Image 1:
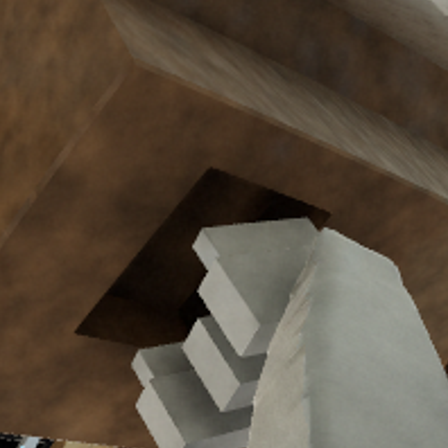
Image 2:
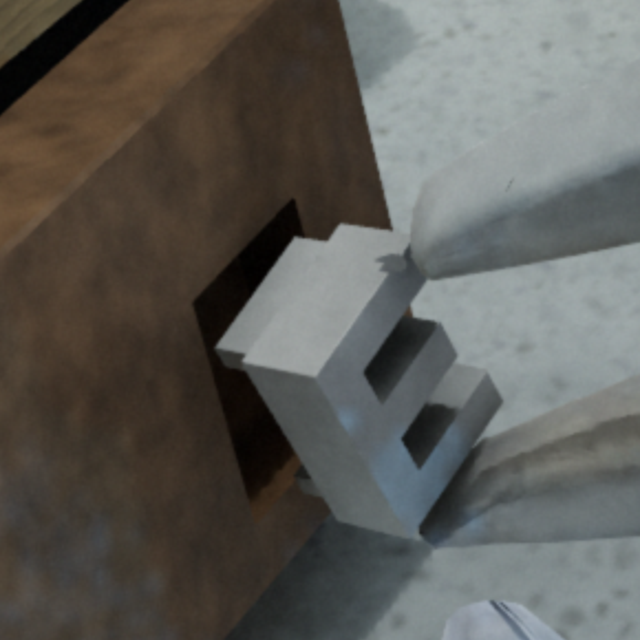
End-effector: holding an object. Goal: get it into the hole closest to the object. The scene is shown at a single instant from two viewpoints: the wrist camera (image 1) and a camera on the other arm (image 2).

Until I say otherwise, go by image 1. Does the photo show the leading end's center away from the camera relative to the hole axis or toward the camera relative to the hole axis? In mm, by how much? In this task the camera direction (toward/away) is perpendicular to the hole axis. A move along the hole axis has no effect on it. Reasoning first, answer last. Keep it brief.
Image 1: leading end at [216, 291], hole at [203, 272]
Image 2: leading end at [298, 367], hole at [274, 361]
Let g be the gap along the axis, d the offset away from image 1's camera, and s the offset to the right in image 1
s ≈ 0.4 mm
In image 1 it looks 3.2 mm out along the axis: 0.79 g + 0.61 d = 3.2
In image 2 it looks 2.8 mm out along the axis: 0.85 g - 0.52 d + 0.01 s = 2.8
Solving: g = 3.6 mm, d = 0.6 mm
Answer: 0.6 mm away
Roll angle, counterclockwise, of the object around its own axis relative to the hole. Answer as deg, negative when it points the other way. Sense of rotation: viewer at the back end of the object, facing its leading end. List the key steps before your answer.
Across its leading end, its midline runs from [162, 300] to [266, 284]
Matched to the hole, that would run from [172, 286] to [257, 296]
So it's rolled about 17° counterclockwise
Answer: 17
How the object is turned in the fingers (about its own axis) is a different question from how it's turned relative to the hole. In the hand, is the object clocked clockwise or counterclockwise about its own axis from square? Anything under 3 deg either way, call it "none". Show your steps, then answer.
Across its leading end, its midline runs from [162, 300] to [266, 284]
Square in the fingers, that would run from [167, 293] to [262, 291]
So it's rolled about 9° counterclockwise
Answer: Counterclockwise
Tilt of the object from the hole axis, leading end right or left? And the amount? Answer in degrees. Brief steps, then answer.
Leading end at [216, 291]
10 mm back along its center line: [252, 346]
If it were straight, that would be at [244, 346]
The difference has a component of 7.1 px right
At about 7.53 px/mm, that's 7.1 / 7.53 = 0.9 mm
Its back end leans asin(0.9 / 10) = 5° that way, so its leading end points left
Answer: 5 deg left
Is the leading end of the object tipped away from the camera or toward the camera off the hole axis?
Toward
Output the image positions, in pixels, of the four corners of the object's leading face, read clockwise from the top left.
[200, 226], [308, 215], [229, 345], [129, 364]
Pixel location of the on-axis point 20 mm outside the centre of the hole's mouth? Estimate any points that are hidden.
[259, 382]
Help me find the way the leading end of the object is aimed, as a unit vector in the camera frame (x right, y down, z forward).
[-0.48, -0.74, 0.46]
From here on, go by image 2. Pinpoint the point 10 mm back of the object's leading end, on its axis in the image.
[365, 380]
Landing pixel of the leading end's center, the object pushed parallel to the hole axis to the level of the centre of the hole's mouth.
[272, 365]
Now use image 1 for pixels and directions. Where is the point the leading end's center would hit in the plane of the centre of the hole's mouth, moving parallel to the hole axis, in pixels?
[207, 273]
